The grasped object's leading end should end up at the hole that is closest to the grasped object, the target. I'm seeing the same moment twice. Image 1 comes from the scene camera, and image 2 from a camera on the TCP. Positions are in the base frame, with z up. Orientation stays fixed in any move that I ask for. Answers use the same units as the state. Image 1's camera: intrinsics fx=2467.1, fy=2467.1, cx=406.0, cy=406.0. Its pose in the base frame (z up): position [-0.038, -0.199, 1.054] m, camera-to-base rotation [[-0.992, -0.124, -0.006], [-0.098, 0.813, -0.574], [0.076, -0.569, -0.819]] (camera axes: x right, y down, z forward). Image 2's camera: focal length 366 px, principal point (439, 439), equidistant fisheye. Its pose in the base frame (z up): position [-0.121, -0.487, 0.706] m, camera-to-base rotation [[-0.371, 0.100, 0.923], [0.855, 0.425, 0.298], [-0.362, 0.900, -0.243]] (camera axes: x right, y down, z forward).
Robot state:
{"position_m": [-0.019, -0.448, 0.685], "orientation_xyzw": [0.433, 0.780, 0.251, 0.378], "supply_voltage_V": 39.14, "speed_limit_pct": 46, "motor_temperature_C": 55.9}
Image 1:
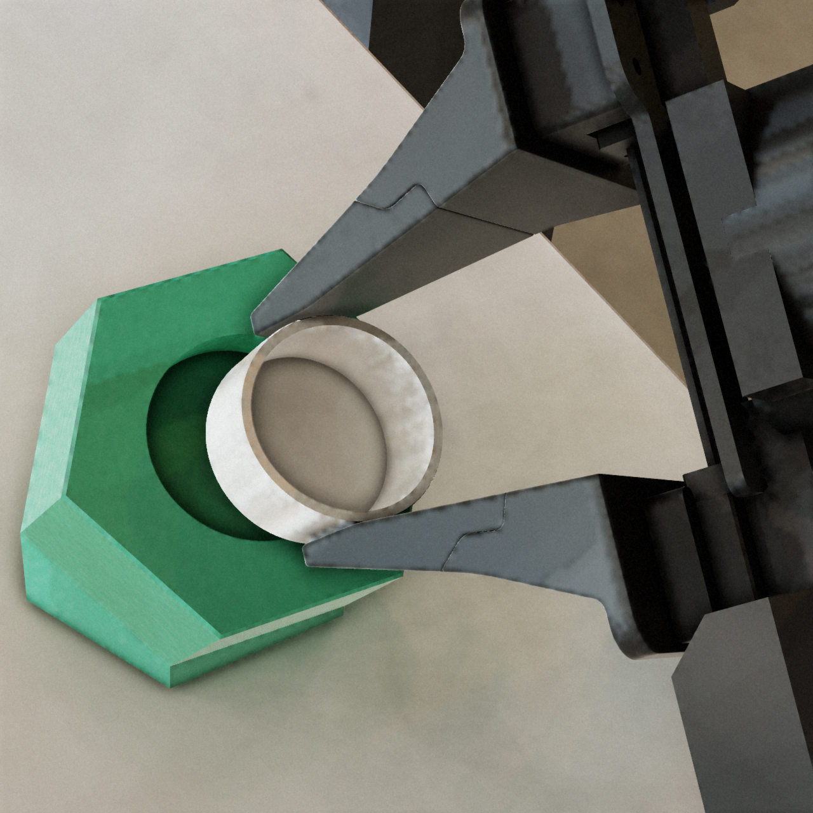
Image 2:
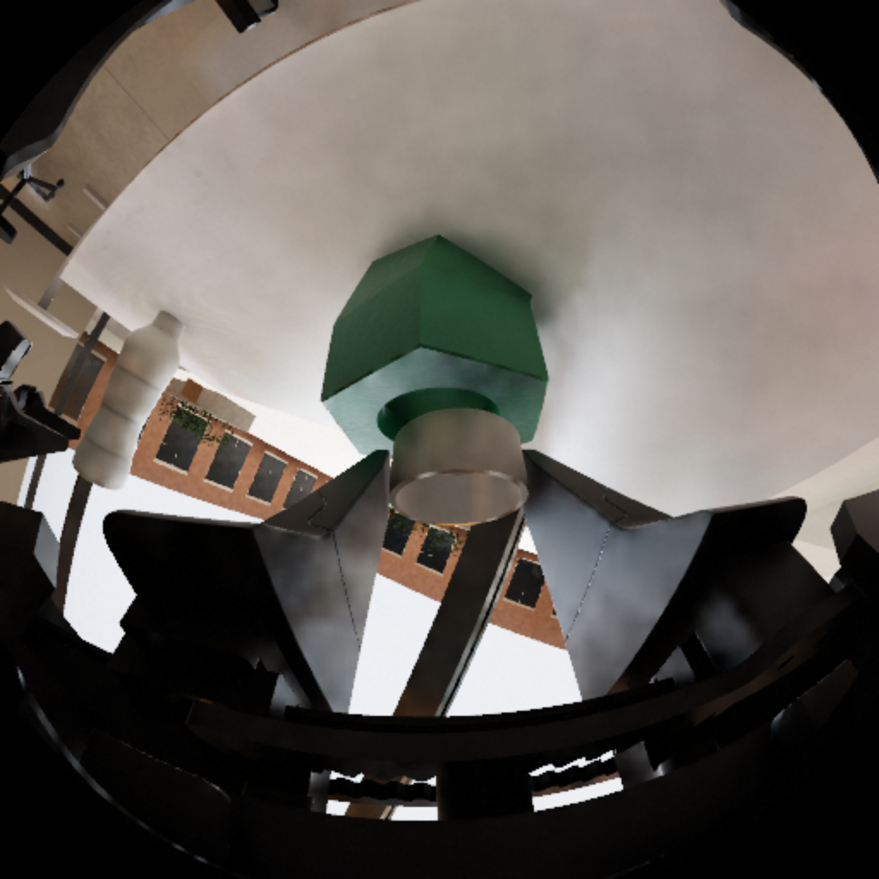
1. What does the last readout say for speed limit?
46%

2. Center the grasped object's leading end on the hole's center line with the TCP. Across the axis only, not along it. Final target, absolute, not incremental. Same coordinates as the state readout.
[-0.013, -0.450, 0.688]
